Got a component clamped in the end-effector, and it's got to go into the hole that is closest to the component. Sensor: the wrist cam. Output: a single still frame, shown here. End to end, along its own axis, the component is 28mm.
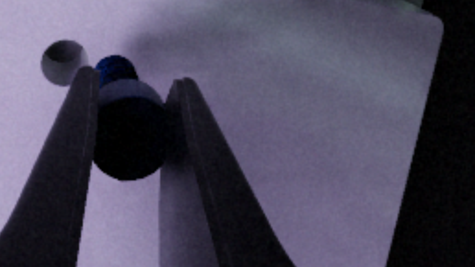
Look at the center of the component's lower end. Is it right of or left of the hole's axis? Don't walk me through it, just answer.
Right

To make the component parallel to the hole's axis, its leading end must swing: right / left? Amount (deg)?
Left, 0.4°

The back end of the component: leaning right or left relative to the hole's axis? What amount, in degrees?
Left, 0.4°

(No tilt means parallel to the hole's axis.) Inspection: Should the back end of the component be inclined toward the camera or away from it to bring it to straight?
The back end should be inclined 1.6° away from the camera.

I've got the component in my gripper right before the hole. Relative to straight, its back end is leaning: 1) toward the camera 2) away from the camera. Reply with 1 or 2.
1

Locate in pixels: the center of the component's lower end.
(113, 75)

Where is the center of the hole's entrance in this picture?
(65, 63)

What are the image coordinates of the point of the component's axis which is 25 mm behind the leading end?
(129, 131)

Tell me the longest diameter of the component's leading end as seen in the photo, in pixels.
45 px

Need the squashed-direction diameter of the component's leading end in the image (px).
43 px

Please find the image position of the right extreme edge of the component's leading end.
(135, 70)

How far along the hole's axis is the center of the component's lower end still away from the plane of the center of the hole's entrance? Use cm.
0.93 cm

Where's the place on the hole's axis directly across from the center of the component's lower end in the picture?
(67, 80)

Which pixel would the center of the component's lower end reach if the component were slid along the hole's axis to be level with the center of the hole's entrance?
(108, 58)

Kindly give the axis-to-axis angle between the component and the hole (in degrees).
1.7°
